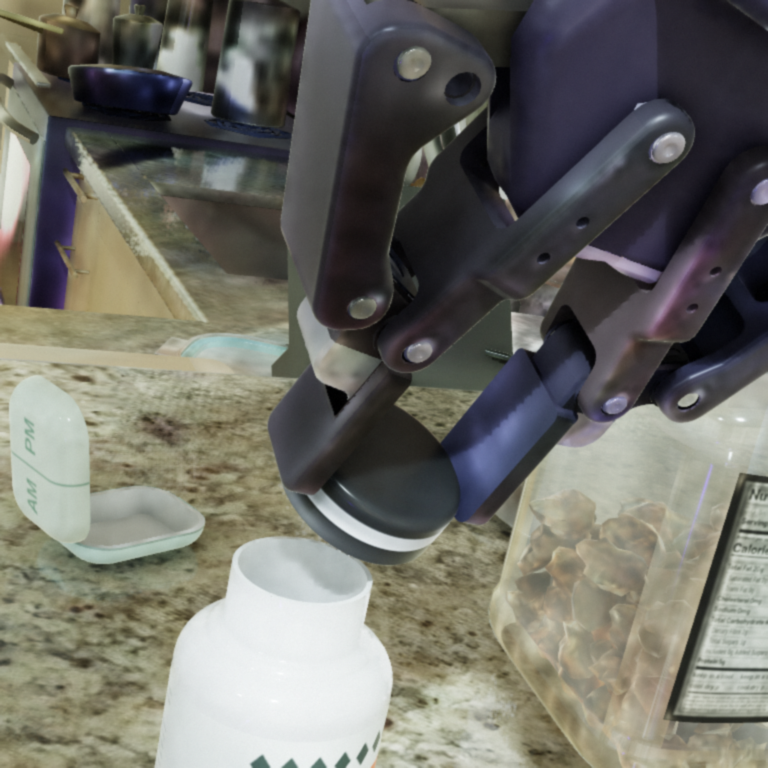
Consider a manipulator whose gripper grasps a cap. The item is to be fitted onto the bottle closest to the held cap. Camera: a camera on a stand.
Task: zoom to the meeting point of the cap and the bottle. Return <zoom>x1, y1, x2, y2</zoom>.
<zoom>180, 370, 540, 730</zoom>
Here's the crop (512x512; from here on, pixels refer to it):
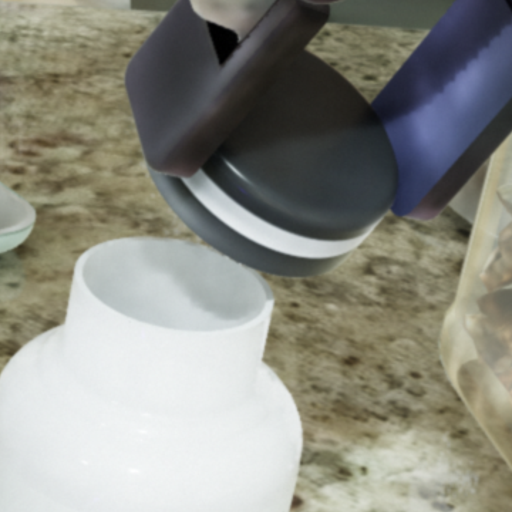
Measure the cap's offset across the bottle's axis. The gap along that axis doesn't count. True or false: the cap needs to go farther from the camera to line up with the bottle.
False
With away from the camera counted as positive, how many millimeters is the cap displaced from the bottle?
10.4 mm
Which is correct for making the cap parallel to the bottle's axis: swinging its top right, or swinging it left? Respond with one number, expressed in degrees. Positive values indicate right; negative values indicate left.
-21
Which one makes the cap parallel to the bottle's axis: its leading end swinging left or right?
right
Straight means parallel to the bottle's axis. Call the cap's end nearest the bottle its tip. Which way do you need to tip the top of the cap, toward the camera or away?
away
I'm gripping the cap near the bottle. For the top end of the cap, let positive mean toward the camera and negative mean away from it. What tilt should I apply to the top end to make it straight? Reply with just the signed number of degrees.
-18
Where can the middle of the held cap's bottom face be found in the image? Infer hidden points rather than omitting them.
[250, 176]
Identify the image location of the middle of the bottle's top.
[174, 283]
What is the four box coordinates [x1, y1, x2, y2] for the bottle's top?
[75, 236, 273, 335]
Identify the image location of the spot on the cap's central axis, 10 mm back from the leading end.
[282, 136]
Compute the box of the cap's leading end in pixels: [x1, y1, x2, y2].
[138, 81, 356, 280]
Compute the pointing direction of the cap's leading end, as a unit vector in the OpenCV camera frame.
[-0.51, 0.67, 0.53]
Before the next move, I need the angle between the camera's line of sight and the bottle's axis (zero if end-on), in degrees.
63°
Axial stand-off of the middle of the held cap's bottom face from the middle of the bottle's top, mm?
15.8 mm
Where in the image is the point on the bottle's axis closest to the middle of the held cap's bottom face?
[192, 192]
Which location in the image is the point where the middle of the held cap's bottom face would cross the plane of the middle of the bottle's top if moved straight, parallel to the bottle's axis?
[232, 264]
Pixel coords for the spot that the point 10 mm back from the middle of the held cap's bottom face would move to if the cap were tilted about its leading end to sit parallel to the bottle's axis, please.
[262, 119]
